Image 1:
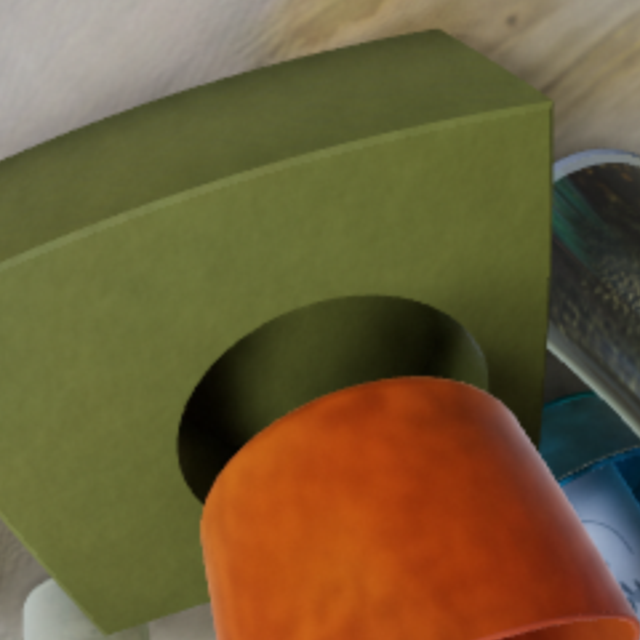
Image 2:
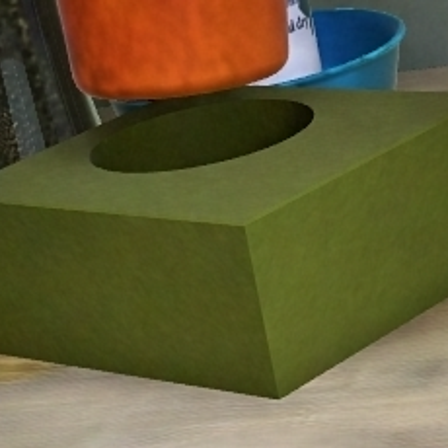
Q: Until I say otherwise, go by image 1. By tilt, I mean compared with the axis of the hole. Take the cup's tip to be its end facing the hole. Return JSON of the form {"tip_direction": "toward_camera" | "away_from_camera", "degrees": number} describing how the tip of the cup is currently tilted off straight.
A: {"tip_direction": "toward_camera", "degrees": 6}

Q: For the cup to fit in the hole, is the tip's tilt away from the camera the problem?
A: No

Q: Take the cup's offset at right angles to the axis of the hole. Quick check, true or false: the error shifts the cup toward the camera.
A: True
